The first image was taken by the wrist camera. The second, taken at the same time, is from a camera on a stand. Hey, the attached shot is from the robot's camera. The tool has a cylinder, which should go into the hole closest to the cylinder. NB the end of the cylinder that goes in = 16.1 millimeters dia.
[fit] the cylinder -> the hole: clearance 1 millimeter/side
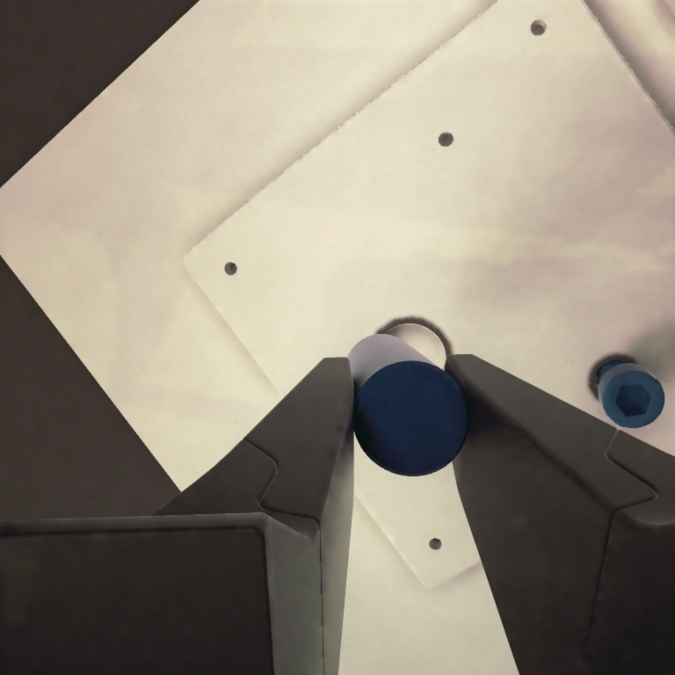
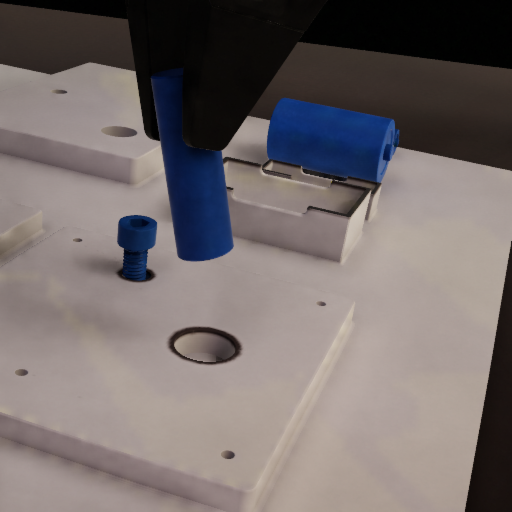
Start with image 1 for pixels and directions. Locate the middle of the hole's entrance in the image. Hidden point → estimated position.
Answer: [409, 359]
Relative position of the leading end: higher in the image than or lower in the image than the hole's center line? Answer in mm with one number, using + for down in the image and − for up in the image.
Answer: -5.1
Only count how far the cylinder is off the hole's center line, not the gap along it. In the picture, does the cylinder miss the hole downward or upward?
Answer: It misses upward in the picture.
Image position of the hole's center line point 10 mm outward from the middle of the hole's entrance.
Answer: [406, 369]
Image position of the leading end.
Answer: [382, 372]
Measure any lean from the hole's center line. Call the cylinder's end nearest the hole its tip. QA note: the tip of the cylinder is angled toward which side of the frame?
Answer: Left
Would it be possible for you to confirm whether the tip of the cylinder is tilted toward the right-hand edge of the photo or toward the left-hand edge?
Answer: It is tilted toward the left-hand edge.
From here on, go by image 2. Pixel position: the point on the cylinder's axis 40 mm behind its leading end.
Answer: [185, 107]
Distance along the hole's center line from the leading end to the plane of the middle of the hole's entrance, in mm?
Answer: 32.1 mm
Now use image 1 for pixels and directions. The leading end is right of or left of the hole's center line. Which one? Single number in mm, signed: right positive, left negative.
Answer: -3.0
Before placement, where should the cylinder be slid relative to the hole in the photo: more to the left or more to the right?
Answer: It should be slid more to the right.
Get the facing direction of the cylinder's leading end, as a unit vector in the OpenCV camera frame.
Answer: [-0.02, -0.08, 1.00]
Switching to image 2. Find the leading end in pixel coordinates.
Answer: [206, 252]
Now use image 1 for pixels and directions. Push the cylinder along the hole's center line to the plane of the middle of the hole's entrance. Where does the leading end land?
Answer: [398, 338]
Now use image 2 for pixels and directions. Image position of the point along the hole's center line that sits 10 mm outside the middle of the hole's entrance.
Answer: [208, 315]
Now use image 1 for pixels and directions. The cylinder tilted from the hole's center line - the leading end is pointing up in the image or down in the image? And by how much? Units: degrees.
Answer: down, 8°
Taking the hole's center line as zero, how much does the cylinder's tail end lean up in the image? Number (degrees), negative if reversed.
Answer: 8
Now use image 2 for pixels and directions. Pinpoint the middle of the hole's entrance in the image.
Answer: [205, 344]
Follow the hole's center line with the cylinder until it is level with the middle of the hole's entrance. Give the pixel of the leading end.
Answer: [195, 353]
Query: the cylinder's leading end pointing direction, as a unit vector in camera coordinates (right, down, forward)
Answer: [0.11, 0.94, 0.33]
